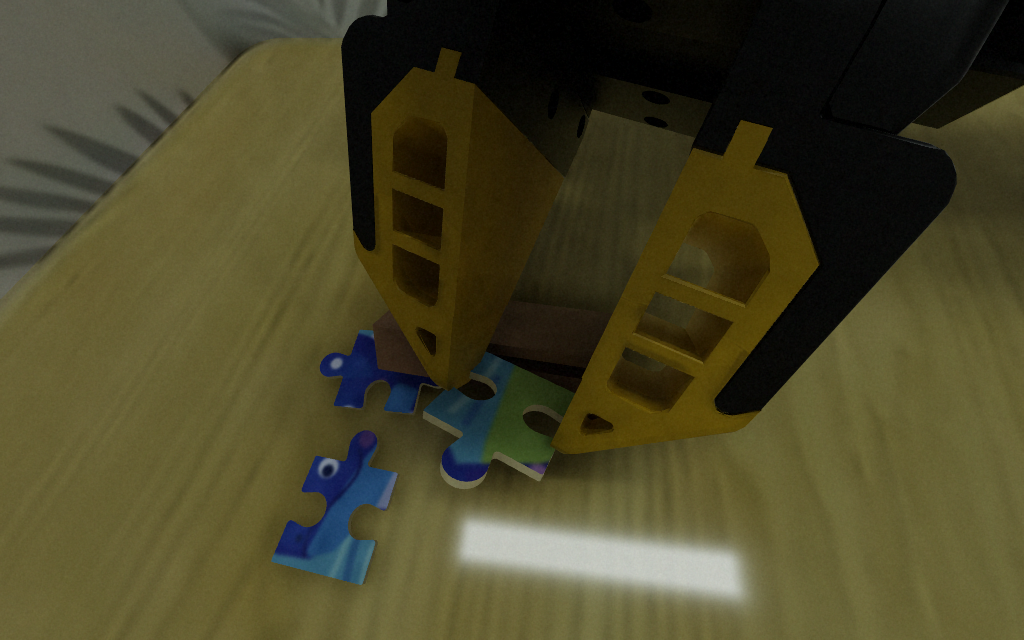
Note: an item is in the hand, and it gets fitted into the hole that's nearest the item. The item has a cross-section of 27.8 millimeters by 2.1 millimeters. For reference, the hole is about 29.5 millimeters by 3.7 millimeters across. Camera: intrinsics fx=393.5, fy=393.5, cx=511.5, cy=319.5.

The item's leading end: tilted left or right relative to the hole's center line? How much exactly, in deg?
12° right
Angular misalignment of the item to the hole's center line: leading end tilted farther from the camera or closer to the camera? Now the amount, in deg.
1° farther
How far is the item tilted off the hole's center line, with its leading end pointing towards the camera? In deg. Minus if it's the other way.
-1
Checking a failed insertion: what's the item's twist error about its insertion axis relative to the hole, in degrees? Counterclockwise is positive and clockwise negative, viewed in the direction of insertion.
-11°
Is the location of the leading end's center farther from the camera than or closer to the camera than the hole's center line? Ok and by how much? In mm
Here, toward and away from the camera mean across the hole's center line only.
0.2 mm farther
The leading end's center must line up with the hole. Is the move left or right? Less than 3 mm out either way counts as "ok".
ok
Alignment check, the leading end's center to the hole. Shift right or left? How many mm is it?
0.4 mm right
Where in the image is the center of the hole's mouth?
[534, 366]
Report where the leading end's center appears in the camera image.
[530, 375]
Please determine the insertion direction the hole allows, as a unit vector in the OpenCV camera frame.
[0.20, -0.43, 0.88]
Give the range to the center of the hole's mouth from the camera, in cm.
10.9 cm
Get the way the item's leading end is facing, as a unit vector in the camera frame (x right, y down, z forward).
[0.40, -0.36, 0.85]
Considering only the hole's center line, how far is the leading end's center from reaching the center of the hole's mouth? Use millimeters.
4.8 mm
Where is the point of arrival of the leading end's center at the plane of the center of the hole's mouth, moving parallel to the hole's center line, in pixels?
[533, 366]
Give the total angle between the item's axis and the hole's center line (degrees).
12
